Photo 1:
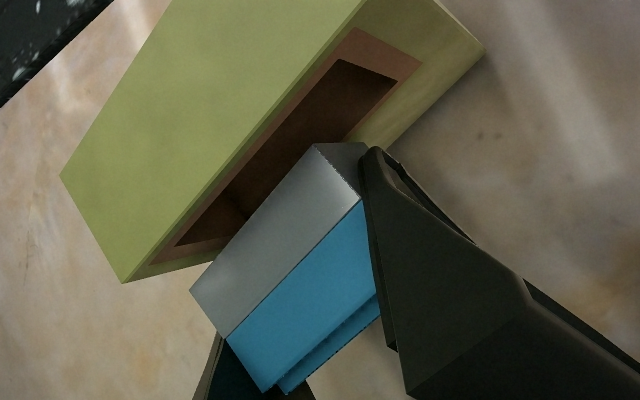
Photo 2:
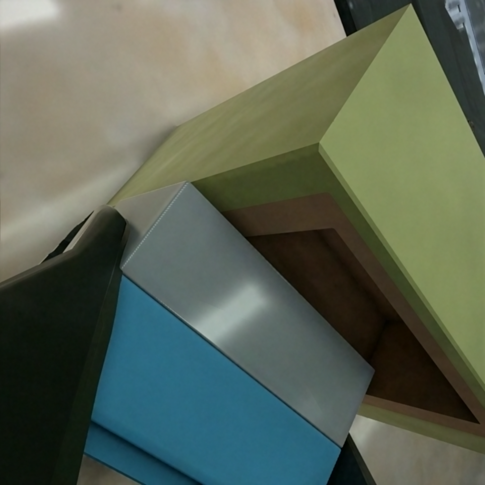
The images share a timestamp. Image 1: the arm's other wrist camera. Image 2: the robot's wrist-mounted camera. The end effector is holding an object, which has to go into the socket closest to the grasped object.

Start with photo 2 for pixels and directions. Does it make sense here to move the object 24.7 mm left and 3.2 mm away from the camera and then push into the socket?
Not yet. That move goes the wrong way. Swing the object's rear end 3.6° towards the camera, pivoting on its leading end. Shift the object 24.7 mm right and 3.2 mm away from the camera. Then guide it straight in.
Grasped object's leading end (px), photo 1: [275, 215]
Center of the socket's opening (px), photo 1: [286, 163]
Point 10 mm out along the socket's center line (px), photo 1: [308, 191]
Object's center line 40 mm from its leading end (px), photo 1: [359, 319]
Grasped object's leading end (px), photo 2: [249, 286]
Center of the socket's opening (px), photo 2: [348, 333]
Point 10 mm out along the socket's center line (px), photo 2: [330, 371]
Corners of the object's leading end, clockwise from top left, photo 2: [120, 199], [188, 179], [376, 370], [284, 347]
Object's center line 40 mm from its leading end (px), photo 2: [147, 453]
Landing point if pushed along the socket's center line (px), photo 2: [256, 275]
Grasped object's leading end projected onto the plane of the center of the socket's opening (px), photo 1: [270, 207]

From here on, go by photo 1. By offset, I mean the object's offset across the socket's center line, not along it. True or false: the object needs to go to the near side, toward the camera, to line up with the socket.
True

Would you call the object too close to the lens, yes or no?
No

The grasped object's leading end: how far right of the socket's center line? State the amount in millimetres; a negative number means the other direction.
-11.4
